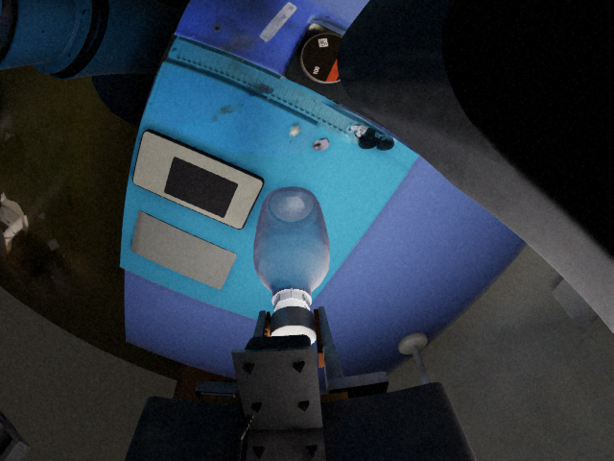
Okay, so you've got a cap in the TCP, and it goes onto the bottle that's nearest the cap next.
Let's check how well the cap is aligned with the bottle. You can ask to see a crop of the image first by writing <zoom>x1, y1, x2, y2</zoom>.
<zoom>250, 250, 350, 350</zoom>
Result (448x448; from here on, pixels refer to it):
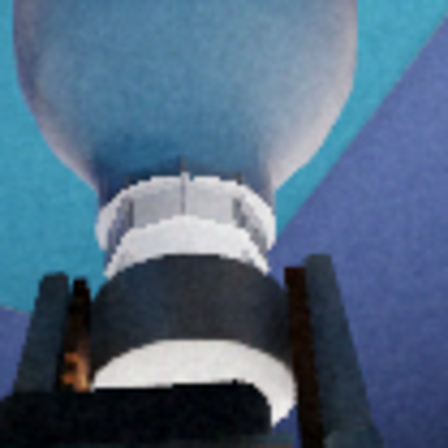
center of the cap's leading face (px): (190, 310)
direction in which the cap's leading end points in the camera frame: [-0.05, -0.56, 0.82]
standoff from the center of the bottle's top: 5.0 mm
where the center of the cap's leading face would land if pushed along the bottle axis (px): (190, 285)
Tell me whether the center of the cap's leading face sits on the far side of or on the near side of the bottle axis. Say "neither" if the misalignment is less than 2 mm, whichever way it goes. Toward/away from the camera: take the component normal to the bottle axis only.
far side
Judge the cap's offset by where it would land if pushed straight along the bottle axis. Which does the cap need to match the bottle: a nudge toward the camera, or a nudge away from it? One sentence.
It needs a nudge toward the camera.
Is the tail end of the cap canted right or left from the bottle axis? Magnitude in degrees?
0°
